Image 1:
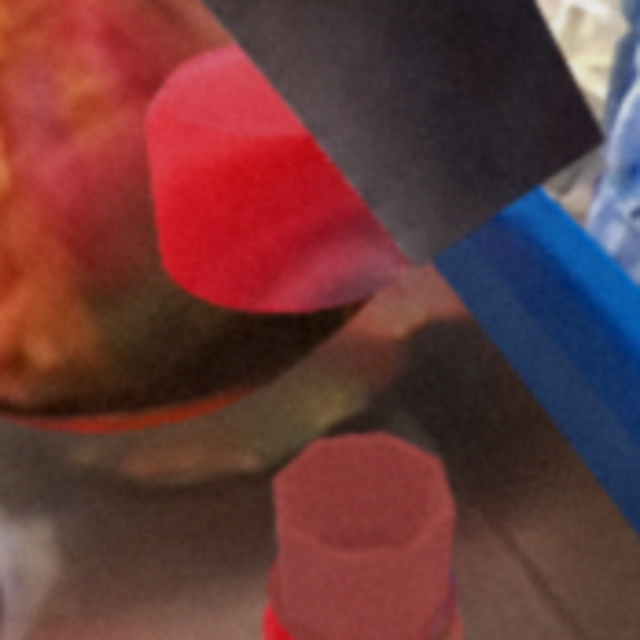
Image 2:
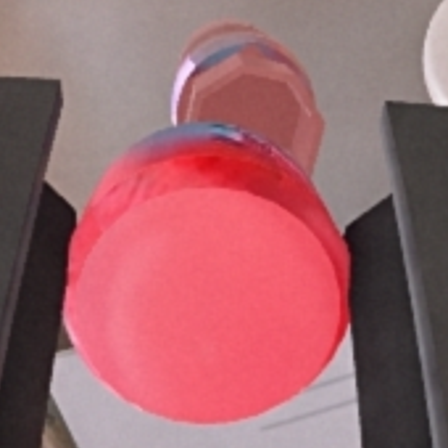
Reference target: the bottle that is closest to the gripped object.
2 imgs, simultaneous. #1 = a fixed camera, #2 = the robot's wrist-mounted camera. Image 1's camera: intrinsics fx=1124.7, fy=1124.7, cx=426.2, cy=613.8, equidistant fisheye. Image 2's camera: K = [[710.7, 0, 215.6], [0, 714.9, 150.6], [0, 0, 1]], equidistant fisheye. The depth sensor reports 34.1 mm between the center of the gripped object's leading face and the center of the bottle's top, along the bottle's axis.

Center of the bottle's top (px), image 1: [363, 493]
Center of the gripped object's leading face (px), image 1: [291, 240]
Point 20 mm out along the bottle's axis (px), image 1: [364, 371]
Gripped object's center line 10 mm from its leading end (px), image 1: [288, 161]
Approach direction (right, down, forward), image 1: [-0.05, 0.62, 0.78]
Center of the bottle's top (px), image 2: [254, 135]
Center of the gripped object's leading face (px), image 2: [205, 241]
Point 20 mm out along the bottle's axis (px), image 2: [266, 166]
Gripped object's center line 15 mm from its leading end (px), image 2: [207, 295]
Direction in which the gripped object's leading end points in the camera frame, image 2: [-0.02, -0.24, 0.97]
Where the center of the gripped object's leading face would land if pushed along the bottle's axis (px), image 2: [202, 167]
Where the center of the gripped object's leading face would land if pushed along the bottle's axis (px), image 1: [300, 460]

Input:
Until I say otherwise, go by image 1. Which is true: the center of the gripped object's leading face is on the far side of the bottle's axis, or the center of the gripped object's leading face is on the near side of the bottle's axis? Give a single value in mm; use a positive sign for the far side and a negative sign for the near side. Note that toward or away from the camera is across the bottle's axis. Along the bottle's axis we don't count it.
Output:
6.2

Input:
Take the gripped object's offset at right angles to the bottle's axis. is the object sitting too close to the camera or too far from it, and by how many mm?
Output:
too far from the camera, 6.2 mm

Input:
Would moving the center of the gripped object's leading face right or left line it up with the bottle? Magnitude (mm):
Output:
Right, 7.9 mm

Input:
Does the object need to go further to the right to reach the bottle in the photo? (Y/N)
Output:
Y

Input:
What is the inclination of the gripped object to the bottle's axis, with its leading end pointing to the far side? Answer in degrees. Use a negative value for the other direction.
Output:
0
